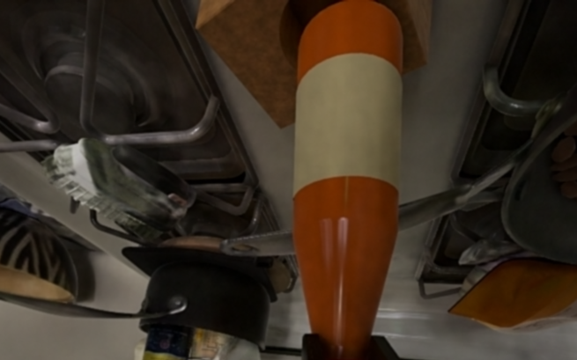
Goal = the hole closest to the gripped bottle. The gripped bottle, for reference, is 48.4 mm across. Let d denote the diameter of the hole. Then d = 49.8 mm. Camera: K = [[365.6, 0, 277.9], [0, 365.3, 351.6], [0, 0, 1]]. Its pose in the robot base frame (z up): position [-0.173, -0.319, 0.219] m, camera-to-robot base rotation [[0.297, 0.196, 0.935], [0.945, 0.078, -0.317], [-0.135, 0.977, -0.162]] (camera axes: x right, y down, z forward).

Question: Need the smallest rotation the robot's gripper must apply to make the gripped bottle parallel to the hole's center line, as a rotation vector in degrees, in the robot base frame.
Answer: [3, -10, 0]
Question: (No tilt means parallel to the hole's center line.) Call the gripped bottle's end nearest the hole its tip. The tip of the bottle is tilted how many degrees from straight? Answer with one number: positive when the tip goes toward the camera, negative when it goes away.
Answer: +9°
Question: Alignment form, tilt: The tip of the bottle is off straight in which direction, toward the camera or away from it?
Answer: The tip is off straight by 9° toward the camera.
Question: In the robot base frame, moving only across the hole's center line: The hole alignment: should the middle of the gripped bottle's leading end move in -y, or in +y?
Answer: -y
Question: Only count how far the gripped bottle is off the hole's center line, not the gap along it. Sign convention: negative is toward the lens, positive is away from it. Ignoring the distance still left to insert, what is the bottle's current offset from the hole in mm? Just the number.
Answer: -1.1
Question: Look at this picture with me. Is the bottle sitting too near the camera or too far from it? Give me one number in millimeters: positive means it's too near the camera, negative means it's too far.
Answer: +1.1 mm
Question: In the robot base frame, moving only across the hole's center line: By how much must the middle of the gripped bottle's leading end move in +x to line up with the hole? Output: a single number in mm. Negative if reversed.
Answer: -1.4
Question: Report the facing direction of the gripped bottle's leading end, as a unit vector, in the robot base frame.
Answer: [-0.17, -0.05, -0.98]
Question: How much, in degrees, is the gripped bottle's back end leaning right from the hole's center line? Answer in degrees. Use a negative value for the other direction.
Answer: +6
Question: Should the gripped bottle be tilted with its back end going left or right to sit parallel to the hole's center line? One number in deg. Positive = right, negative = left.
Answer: -6
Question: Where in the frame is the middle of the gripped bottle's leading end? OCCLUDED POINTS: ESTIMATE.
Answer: (349, 43)
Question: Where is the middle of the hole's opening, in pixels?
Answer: (330, 37)
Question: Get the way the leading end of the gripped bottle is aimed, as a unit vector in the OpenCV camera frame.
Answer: [0.03, -1.00, 0.02]
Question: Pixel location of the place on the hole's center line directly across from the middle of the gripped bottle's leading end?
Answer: (329, 44)
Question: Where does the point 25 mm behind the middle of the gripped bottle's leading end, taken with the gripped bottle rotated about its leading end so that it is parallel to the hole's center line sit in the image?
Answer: (343, 89)
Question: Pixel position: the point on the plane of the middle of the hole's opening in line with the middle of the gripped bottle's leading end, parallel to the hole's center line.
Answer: (350, 36)
